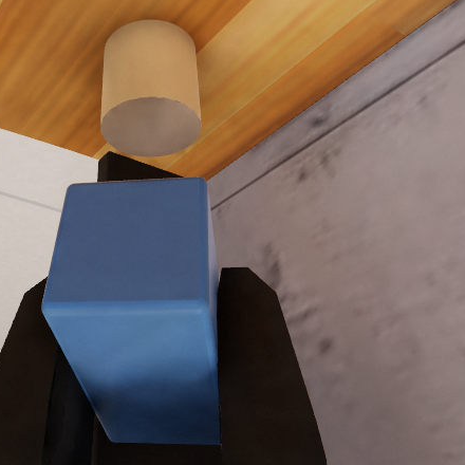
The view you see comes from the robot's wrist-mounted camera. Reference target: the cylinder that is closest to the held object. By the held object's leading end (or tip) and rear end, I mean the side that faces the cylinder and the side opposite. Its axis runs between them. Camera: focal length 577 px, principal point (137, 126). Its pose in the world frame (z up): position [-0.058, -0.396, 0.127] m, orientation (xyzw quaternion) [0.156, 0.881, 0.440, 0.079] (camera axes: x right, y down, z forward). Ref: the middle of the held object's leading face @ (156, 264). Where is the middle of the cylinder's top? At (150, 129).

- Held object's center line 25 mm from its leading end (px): (149, 369)
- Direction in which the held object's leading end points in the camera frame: [0.08, -0.66, 0.74]
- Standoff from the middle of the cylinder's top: 42 mm
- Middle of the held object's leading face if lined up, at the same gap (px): (152, 270)
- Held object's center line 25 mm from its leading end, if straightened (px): (158, 378)
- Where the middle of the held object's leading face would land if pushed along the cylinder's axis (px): (153, 122)
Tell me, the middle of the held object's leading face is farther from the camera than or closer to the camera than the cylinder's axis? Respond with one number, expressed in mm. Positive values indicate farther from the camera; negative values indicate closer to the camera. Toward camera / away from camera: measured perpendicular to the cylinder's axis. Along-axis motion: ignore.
-3
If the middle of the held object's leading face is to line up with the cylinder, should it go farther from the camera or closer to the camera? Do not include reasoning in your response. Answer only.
Farther
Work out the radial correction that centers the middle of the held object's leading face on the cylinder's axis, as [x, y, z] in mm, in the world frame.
[1.8, 3.1, 0.0]
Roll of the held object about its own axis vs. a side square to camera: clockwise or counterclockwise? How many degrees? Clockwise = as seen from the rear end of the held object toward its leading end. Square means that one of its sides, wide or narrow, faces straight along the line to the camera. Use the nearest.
Counterclockwise, 10°
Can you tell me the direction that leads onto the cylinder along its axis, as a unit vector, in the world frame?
[0.00, 0.00, -1.00]
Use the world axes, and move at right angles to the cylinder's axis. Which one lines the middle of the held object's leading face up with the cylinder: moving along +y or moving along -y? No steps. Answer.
+y
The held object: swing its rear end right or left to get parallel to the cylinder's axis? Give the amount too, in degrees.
Right, 4°
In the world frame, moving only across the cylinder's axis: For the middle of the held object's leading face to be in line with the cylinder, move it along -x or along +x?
+x
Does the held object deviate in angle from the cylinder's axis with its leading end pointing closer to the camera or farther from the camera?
Farther
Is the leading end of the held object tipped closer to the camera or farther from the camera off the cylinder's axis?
Farther
